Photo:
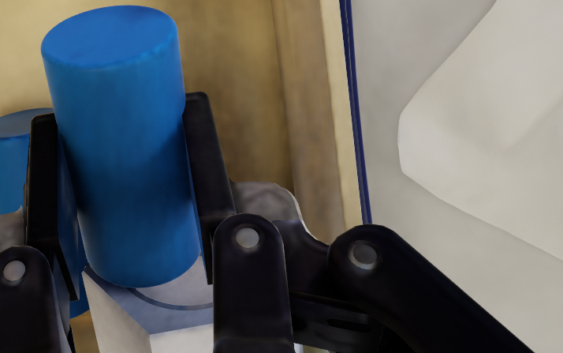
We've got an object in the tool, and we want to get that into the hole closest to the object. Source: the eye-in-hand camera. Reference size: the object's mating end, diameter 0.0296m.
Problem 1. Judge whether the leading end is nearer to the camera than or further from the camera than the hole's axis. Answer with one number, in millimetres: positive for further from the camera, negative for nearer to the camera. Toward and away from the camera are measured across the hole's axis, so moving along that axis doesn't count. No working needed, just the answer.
3.0
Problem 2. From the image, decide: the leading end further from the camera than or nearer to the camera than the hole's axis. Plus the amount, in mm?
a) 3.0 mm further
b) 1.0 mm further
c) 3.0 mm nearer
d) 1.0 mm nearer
a
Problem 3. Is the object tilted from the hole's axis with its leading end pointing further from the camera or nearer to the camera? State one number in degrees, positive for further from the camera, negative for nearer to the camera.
1
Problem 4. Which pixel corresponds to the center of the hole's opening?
x=189, y=251
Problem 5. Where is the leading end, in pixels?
x=144, y=245
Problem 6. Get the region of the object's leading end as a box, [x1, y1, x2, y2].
[86, 206, 203, 290]
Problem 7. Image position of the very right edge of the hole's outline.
x=259, y=241
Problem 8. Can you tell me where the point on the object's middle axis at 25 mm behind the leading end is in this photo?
x=130, y=165
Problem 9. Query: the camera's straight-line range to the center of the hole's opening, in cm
18.4 cm
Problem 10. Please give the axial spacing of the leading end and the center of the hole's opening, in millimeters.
1.1
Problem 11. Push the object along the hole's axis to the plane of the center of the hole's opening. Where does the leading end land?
x=144, y=248
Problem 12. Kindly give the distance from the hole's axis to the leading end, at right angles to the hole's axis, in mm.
11.3
